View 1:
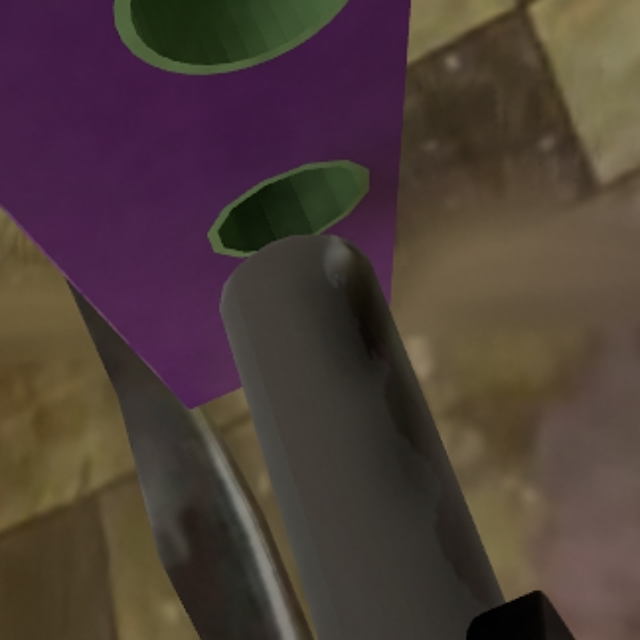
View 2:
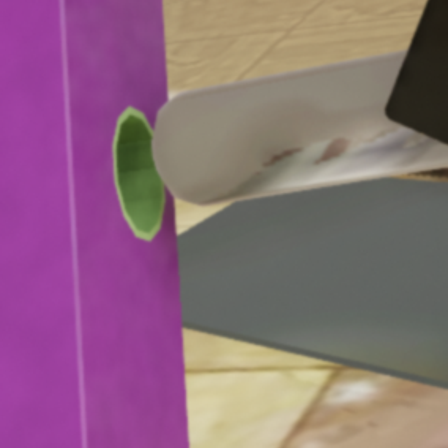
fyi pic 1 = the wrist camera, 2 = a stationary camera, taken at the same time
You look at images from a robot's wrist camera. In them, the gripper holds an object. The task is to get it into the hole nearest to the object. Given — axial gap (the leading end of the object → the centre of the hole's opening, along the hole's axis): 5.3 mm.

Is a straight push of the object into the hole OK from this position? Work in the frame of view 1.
No. Swing the object's tail end 3.8 deg right, pivoting on its leading end. Shift the object 3.0 mm right and 2.6 mm away from the camera. Then push it straight in.
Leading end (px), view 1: (282, 248)
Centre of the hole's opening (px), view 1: (291, 211)
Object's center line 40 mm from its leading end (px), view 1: (395, 574)
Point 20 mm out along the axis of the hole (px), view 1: (351, 346)
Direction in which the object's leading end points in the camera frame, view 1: [-0.34, -0.83, 0.43]
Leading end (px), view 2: (160, 153)
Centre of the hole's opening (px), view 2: (139, 174)
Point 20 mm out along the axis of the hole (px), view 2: (247, 159)
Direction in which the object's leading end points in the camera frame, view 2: [-0.90, 0.14, 0.41]
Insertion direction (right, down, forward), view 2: [-0.93, 0.12, 0.35]
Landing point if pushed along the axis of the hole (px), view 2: (131, 157)
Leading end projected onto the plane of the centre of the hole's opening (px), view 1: (267, 213)
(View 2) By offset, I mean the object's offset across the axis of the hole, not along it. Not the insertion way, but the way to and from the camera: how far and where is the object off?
2.6 mm too close to the camera
